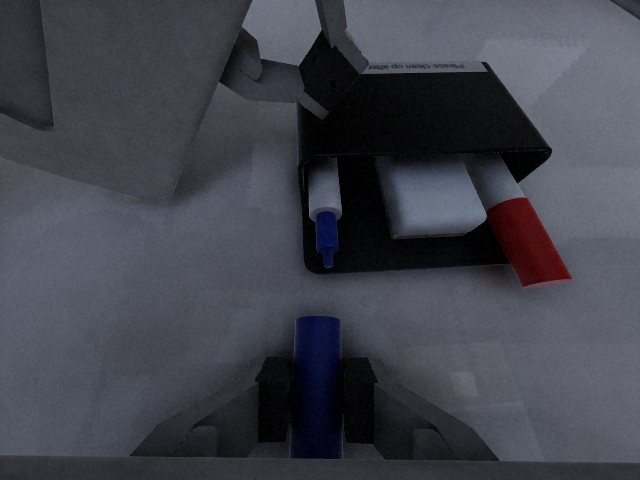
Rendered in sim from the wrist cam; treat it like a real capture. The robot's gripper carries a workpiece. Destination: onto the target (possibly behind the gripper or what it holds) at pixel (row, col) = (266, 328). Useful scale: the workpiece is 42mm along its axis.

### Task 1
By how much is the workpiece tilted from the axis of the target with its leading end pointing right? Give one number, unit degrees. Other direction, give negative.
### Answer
4

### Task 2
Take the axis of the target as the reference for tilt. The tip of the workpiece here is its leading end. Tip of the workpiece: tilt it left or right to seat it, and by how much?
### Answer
Left by 4°

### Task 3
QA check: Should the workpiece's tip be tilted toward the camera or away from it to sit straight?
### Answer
The tip should be tilted 7° toward the camera.

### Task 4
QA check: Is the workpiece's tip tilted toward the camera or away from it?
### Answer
The tip is tilted 7° away from the camera.

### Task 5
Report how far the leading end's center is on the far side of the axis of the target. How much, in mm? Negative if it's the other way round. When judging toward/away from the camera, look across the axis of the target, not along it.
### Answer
-1.0
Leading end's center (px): (318, 321)
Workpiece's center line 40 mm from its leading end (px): (316, 453)
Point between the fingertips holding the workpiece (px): (317, 373)
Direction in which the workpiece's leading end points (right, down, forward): [0.01, -0.85, 0.53]
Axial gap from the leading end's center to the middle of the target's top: 23.7 mm
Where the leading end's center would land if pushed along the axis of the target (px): (315, 266)
